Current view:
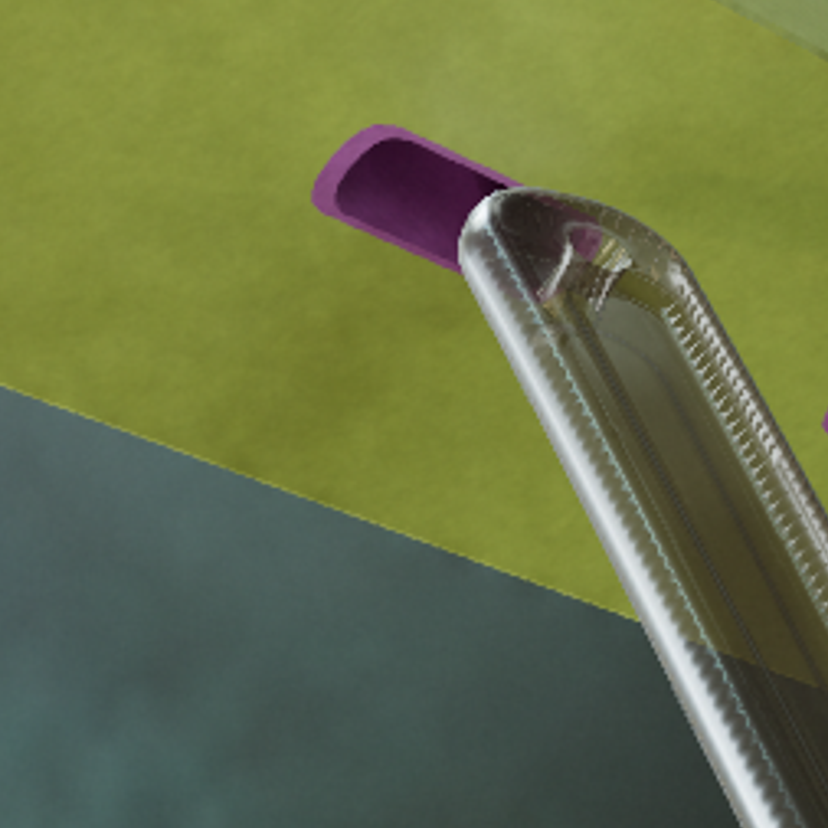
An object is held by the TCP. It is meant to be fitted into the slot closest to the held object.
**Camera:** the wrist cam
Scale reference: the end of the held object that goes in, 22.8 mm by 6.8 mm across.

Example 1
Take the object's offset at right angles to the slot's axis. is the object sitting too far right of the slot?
yes

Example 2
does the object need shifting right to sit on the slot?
no

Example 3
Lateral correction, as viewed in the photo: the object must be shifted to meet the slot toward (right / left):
Left

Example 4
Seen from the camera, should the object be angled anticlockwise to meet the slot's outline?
No

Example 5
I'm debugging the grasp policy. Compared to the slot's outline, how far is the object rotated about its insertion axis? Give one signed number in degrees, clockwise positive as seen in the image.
-12°

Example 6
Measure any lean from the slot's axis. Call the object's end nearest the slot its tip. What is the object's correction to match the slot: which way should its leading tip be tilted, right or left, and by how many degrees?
Right, 4 degrees

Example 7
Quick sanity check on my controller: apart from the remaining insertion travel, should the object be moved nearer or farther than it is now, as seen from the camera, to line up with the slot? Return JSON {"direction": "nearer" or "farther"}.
{"direction": "farther"}

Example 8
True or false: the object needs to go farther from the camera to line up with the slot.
True
